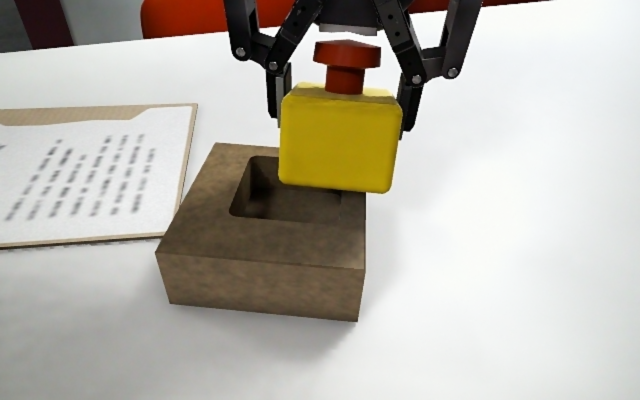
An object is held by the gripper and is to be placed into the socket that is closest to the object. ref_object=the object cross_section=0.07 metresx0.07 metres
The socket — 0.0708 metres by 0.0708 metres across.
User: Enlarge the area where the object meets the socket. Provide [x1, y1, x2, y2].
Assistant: [190, 0, 510, 320]
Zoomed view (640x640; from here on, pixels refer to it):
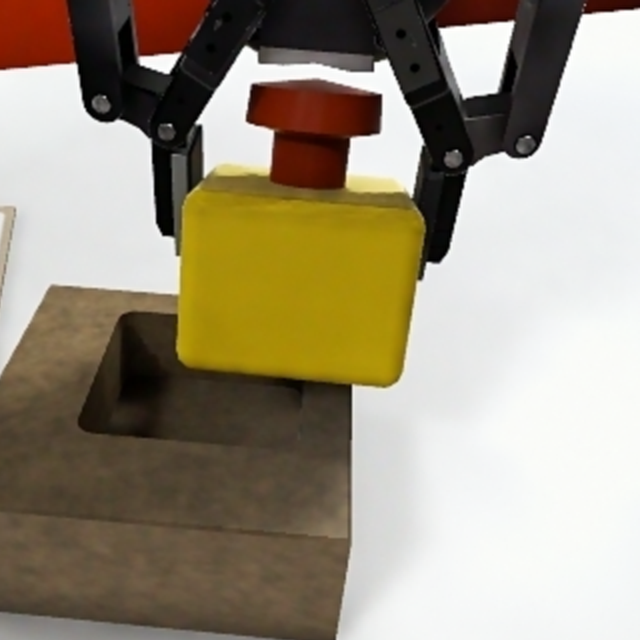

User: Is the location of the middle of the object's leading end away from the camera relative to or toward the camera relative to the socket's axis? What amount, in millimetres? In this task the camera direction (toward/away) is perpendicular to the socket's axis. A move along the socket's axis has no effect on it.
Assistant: Away, 5 mm

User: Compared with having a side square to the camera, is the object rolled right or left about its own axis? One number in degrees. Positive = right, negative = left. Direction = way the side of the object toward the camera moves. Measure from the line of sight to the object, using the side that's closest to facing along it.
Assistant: 0

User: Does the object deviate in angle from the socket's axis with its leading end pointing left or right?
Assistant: Left

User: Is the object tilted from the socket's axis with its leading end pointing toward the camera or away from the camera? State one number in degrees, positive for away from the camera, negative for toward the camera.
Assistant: -16

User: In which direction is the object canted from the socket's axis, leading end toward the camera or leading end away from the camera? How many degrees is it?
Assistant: Toward, 16°

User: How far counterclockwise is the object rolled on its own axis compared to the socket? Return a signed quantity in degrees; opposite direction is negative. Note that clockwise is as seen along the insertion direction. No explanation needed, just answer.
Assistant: 0
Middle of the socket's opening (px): [201, 373]
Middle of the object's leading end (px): [291, 346]
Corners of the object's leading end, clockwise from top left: [208, 310], [380, 327], [394, 392], [181, 371]
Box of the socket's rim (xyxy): [72, 309, 308, 451]
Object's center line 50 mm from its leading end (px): [305, 198]
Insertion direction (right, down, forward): [-0.04, 0.78, 0.63]
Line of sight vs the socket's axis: 53°
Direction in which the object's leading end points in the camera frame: [-0.08, 0.92, 0.39]
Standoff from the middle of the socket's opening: 9 mm
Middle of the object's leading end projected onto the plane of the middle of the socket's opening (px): [289, 368]
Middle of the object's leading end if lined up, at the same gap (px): [201, 351]
